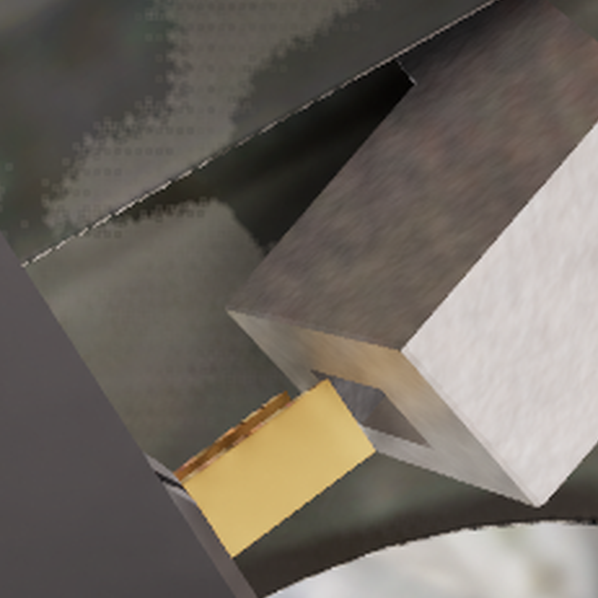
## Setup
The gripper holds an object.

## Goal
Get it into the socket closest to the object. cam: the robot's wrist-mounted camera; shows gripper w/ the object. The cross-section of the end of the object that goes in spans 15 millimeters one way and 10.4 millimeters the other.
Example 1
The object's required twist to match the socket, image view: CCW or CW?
CW

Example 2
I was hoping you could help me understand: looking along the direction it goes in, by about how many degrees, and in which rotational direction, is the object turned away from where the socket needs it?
18° counterclockwise

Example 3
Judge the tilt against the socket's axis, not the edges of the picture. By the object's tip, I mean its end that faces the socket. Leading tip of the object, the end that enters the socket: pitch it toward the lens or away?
Toward the lens

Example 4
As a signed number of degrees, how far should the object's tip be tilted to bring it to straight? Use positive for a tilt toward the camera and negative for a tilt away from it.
+10°

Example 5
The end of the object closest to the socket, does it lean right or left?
It leans right.

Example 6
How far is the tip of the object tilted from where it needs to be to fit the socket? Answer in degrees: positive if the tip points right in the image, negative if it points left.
+12°

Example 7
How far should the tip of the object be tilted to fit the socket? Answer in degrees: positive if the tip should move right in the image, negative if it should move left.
-12°

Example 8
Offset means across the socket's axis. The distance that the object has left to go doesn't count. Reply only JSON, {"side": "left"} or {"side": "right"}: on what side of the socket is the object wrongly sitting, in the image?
{"side": "left"}
